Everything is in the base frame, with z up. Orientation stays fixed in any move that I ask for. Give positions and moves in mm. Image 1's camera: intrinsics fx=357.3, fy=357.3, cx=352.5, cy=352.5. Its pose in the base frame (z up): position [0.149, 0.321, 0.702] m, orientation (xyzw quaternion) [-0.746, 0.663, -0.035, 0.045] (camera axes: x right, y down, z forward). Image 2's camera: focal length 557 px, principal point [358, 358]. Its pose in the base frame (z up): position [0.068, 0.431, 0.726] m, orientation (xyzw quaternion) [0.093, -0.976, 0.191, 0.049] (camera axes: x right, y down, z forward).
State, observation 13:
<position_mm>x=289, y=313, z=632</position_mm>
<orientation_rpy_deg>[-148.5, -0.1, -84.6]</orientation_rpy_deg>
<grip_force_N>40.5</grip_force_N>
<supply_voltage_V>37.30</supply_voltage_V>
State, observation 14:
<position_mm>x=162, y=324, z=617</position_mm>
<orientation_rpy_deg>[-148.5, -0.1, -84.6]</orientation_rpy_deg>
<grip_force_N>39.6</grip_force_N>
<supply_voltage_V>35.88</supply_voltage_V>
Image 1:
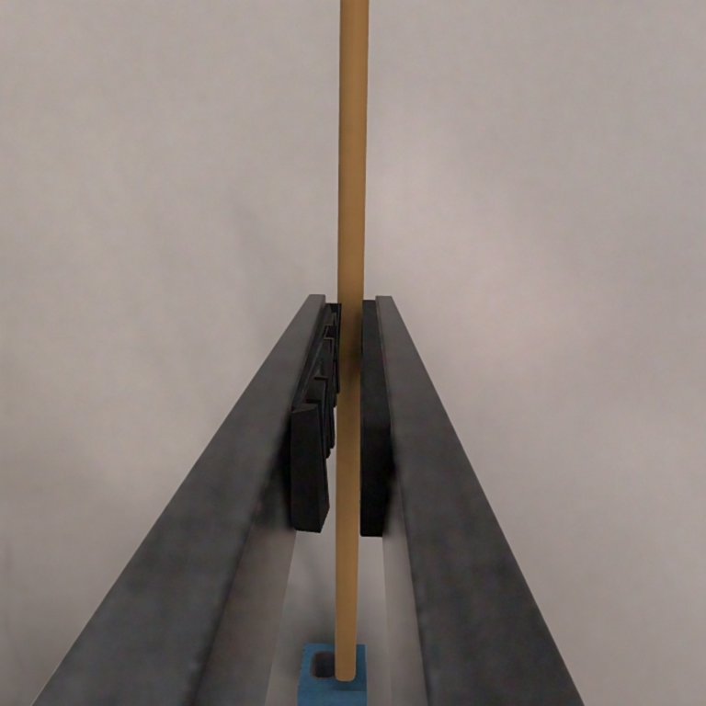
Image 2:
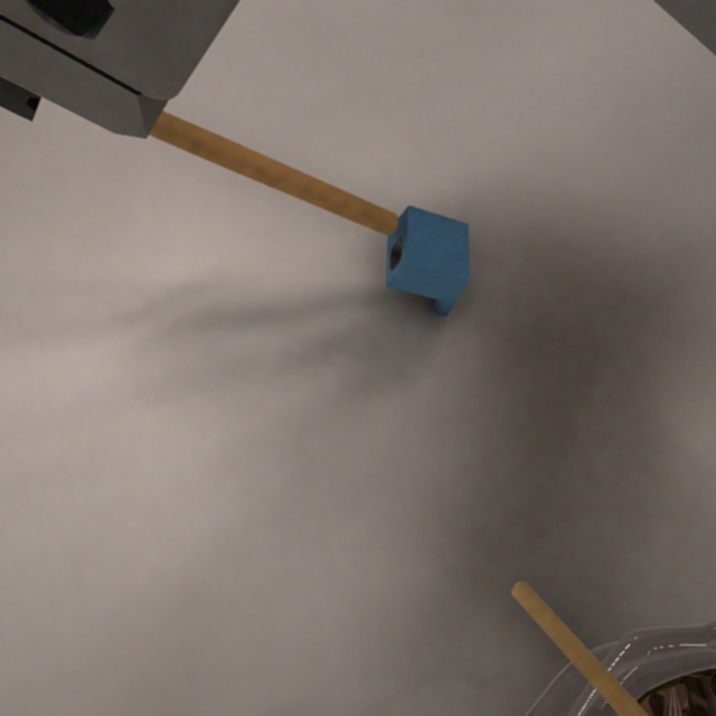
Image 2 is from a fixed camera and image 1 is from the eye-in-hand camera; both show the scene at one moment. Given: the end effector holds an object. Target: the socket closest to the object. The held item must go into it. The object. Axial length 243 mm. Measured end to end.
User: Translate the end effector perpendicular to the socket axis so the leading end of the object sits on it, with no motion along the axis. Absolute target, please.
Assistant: x=162, y=332, z=612
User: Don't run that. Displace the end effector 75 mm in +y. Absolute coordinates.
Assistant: x=162, y=399, z=617
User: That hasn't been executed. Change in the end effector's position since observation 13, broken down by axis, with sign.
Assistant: x=-127, y=11, z=-15
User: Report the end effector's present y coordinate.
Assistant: 324
